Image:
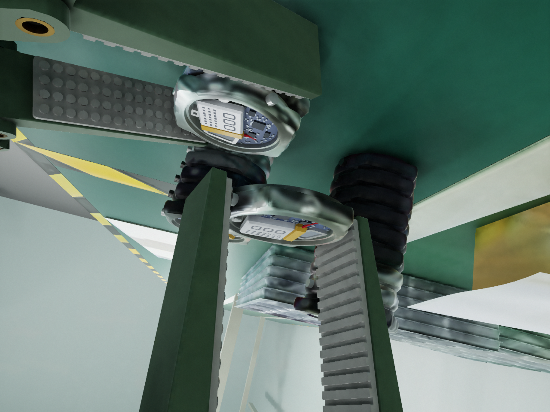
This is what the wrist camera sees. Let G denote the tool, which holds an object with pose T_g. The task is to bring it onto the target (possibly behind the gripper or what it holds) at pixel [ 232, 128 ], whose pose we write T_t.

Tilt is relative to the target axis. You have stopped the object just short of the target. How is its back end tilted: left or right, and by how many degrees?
Right, 5°
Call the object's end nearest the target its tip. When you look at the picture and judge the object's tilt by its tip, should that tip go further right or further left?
The tip should go further right.
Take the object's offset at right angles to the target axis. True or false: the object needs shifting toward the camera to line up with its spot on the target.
False
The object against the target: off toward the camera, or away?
toward the camera
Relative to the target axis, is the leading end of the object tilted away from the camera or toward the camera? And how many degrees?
away, 1°
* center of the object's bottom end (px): [284, 205]
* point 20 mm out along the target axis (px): [219, 175]
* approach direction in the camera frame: [0.22, -0.93, 0.31]
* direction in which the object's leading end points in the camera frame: [0.12, -0.94, 0.31]
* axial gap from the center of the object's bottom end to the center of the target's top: 26.6 mm
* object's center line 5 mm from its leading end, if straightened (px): [281, 218]
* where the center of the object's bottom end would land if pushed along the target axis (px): [299, 139]
